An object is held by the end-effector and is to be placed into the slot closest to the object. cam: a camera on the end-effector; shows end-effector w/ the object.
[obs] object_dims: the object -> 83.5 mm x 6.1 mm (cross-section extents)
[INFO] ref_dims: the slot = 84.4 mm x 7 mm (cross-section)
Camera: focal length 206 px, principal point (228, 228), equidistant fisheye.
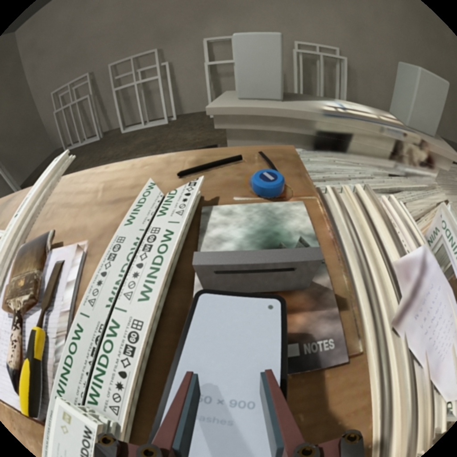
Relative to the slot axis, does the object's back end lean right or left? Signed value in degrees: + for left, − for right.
6
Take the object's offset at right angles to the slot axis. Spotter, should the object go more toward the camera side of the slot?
No
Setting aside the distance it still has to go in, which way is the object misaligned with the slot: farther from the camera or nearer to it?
Nearer
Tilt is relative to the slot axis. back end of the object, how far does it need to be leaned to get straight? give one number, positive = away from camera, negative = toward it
+15°
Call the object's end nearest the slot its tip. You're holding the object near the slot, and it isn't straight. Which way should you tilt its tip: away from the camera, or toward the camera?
toward
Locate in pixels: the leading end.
(240, 293)
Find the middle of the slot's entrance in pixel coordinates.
(255, 271)
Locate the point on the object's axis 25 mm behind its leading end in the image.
(237, 315)
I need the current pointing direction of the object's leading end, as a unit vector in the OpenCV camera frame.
[0.15, -0.55, 0.82]
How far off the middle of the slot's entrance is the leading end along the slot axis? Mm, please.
25 mm
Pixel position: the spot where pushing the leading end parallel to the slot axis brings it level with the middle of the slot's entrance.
(240, 269)
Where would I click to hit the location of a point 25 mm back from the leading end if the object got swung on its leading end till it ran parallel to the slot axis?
(240, 319)
